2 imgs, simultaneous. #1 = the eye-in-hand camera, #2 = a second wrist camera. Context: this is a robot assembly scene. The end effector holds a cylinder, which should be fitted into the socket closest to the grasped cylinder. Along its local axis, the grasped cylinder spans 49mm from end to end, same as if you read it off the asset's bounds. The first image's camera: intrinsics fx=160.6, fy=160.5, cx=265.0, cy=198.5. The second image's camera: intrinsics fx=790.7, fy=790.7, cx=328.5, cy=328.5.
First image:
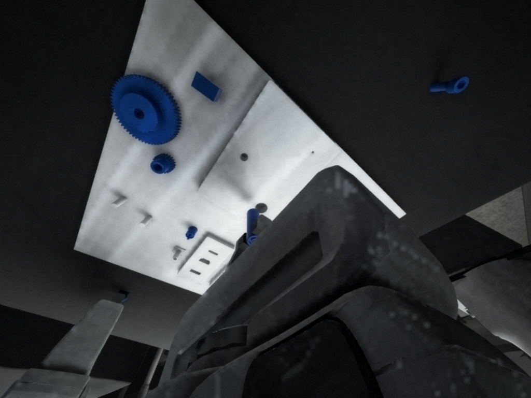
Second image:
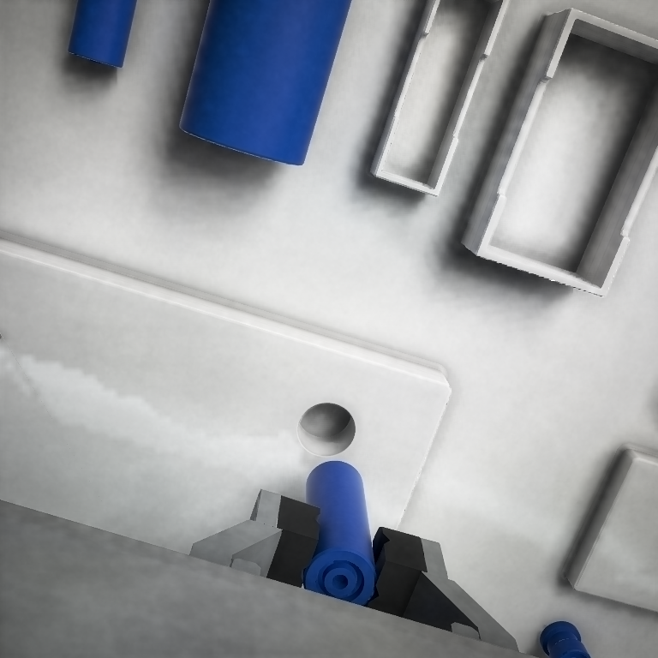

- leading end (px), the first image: (253, 213)
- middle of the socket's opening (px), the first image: (261, 208)
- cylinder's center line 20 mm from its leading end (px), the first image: (253, 223)
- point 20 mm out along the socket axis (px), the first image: (261, 217)
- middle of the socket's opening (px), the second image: (326, 430)
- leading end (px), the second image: (334, 486)
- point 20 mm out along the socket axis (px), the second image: (330, 460)
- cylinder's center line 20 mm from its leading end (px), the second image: (336, 520)
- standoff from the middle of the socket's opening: 15 mm
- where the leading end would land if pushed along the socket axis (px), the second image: (331, 462)
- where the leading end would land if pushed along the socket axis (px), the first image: (253, 206)

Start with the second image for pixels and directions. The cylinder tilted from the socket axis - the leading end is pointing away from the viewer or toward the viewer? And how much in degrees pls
4° away

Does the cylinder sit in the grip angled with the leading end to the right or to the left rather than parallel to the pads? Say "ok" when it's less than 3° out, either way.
ok

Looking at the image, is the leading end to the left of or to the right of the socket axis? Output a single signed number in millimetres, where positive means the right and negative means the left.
0

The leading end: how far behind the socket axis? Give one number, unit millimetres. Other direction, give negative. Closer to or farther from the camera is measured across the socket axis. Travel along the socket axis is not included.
11

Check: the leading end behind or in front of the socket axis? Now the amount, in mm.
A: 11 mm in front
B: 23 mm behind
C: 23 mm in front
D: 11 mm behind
D
